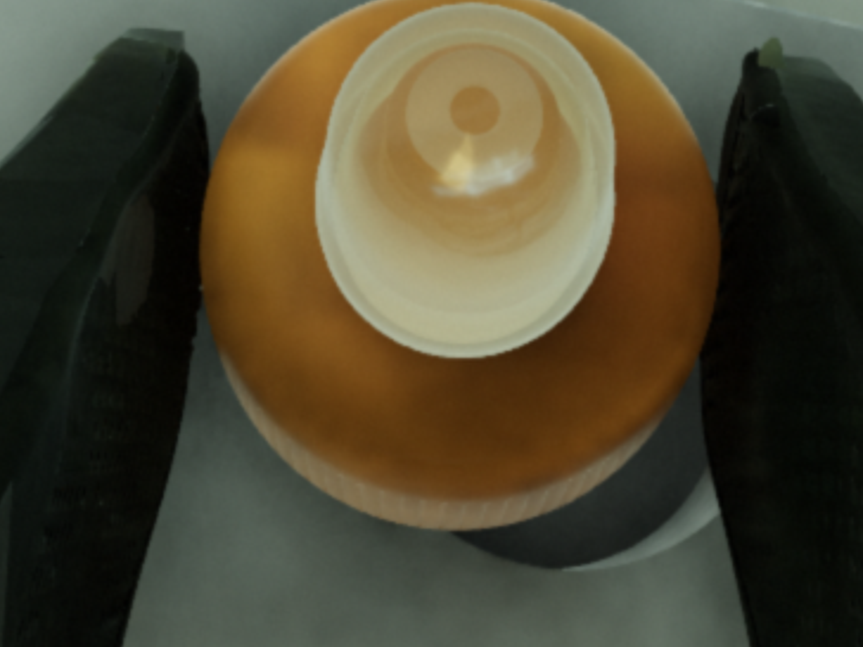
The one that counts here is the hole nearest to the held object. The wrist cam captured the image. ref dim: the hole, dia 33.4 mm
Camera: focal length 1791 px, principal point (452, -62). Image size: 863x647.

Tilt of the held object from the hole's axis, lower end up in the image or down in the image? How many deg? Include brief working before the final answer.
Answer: Lower end at (455, 273)
30 mm back along its center line: (460, 170)
If it were straight, that would be at (468, 183)
The difference has a component of 13.4 px up in the image
At about 19.3 px/mm, that's 13.4 / 19.3 = 0.7 mm
Its back end leans asin(0.7 / 30) = 1° that way, so its lower end points down in the image
=> 1° down
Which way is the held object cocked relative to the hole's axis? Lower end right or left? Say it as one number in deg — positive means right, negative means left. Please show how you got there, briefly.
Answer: Lower end at (455, 273)
30 mm back along its center line: (460, 170)
If it were straight, that would be at (468, 183)
The difference has a component of 7.4 px left
At about 19.54 px/mm, that's 7.4 / 19.54 = 0.4 mm
Its back end leans asin(0.4 / 30) = 1° that way, so its lower end points right
=> 1
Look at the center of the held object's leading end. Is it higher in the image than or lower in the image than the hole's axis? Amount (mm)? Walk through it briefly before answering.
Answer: Lower end at (455, 273), hole at (568, 336)
Gap along the axis ≈ 17.7 mm
Pushed straight in, it lands at (451, 309)
Its miss has a component of 27.0 px up in the image
Scale that way ≈ 13.34 px/mm
Offset = 27.0 / 13.34 = 2.0 mm
=> 2.0 mm higher
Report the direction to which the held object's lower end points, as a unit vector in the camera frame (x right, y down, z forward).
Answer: [-0.01, 0.35, 0.94]
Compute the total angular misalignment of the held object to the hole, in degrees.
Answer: 2
